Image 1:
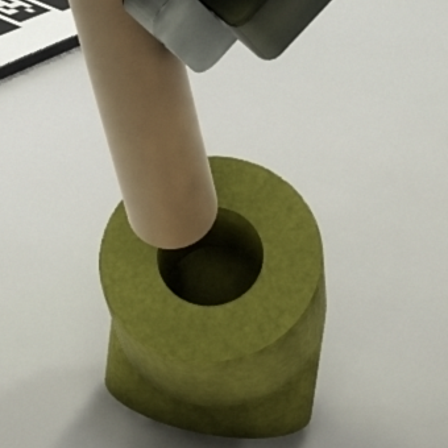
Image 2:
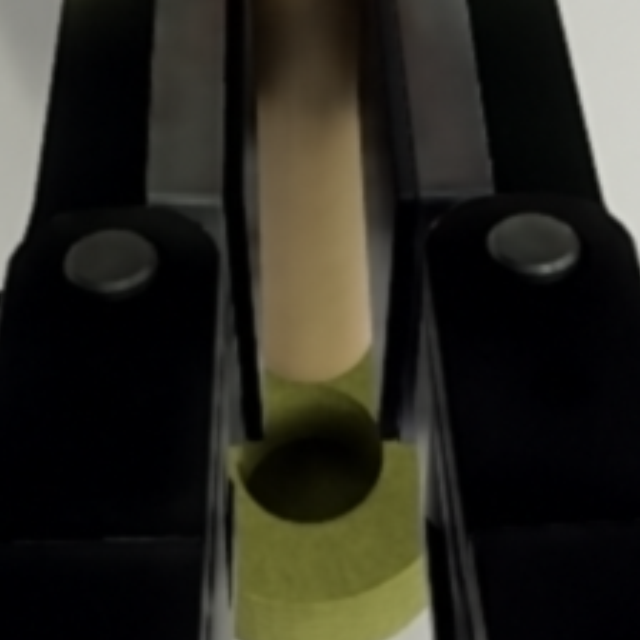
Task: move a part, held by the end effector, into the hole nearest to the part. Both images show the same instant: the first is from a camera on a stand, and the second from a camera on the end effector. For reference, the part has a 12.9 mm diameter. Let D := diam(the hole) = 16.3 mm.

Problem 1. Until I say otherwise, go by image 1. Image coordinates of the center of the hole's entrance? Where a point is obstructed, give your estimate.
(210, 255)

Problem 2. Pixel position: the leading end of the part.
(172, 206)

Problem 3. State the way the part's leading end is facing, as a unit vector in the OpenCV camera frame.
[0.13, 0.54, 0.83]

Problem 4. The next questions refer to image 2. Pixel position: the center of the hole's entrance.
(309, 453)

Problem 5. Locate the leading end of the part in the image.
(309, 324)

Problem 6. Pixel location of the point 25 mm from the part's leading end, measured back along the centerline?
(306, 198)

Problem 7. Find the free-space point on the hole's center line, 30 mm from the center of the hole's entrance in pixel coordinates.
(302, 331)

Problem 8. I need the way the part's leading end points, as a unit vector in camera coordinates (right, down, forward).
[-0.03, 0.57, 0.82]

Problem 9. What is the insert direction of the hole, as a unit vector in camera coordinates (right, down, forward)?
[-0.01, 0.57, 0.82]

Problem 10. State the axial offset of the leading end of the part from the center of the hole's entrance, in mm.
22.9

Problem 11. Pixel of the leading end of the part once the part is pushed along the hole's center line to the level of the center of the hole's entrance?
(314, 416)

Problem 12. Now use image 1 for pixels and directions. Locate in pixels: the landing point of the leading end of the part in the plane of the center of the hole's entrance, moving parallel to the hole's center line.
(186, 270)

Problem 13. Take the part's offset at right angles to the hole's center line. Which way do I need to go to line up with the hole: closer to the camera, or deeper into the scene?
Deeper into the scene.

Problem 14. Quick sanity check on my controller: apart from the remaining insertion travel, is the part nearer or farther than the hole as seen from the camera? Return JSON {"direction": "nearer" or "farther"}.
{"direction": "nearer"}

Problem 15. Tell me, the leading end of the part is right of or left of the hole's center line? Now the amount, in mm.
4.0 mm left

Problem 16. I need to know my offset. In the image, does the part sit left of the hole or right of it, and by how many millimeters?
Left of it, 4.0 mm

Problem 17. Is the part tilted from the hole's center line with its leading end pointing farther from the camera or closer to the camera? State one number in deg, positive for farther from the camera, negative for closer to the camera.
0

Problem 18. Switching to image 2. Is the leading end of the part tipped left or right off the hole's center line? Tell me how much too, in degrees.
1° left

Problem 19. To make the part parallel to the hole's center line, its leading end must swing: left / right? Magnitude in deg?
1° right
